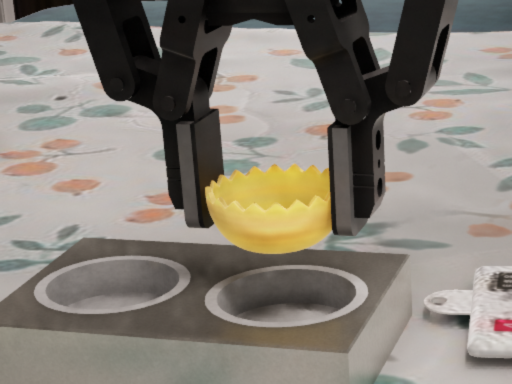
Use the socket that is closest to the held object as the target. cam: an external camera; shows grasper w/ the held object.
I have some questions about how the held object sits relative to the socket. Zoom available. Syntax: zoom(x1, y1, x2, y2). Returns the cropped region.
zoom(120, 94, 410, 384)
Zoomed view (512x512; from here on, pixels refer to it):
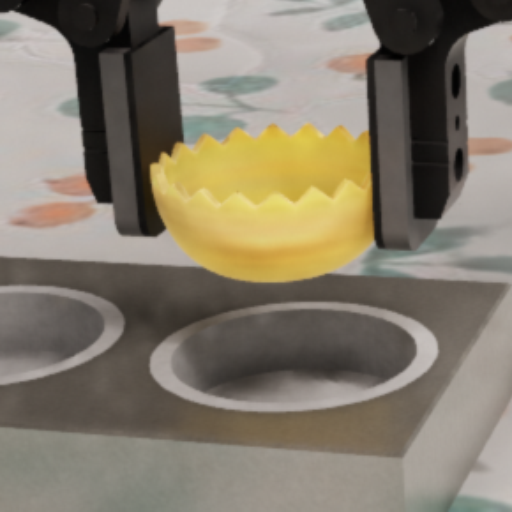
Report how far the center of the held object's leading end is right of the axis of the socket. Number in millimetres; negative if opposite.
-1.3
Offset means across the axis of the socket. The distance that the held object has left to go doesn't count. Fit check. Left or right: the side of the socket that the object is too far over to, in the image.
Left
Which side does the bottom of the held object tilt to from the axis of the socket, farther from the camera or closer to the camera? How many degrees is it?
1° closer
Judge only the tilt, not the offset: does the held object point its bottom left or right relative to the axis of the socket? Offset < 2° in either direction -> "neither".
neither
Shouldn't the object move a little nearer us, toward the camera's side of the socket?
Yes
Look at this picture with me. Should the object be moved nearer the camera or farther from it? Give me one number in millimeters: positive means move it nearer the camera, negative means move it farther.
+9.8 mm
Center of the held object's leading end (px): (280, 263)
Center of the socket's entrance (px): (293, 353)
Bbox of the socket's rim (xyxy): [170, 308, 416, 403]
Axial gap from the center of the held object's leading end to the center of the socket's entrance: 14.9 mm
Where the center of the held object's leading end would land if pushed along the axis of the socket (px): (285, 335)
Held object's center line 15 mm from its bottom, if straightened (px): (275, 189)
